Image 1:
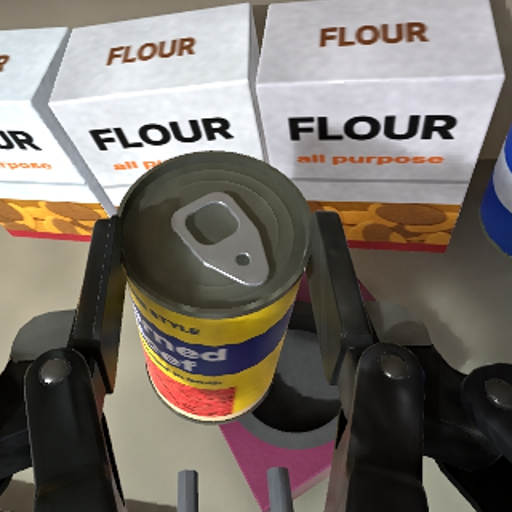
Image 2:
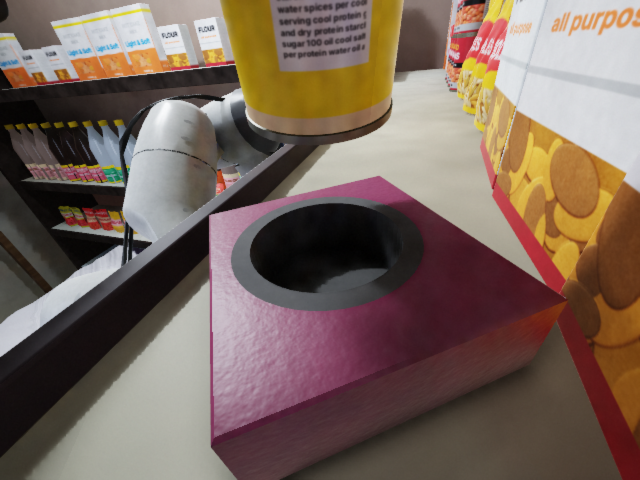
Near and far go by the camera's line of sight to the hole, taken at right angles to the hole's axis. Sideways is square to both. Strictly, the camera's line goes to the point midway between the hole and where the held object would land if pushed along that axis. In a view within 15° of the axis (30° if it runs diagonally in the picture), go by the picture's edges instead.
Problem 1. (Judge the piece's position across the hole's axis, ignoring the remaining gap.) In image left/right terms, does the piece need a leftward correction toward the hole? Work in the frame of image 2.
Yes
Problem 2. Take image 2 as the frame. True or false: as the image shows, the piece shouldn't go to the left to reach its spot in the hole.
False
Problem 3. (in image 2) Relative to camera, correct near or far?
Near
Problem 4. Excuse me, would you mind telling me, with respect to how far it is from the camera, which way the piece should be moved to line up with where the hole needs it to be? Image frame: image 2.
Nearer the camera
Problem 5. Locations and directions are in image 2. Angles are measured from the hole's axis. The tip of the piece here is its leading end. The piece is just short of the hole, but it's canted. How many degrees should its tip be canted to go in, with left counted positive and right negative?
-2°
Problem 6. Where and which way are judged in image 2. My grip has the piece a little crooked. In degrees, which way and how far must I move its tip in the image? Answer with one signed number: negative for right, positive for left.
-2°
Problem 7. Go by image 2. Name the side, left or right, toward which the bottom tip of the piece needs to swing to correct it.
right
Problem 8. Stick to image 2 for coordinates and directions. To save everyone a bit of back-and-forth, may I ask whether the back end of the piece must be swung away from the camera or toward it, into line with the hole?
Away
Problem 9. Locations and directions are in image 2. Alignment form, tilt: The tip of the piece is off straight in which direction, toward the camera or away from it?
The tip is off straight by 13° away from the camera.
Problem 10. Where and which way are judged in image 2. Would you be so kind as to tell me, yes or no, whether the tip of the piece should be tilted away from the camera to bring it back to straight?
No
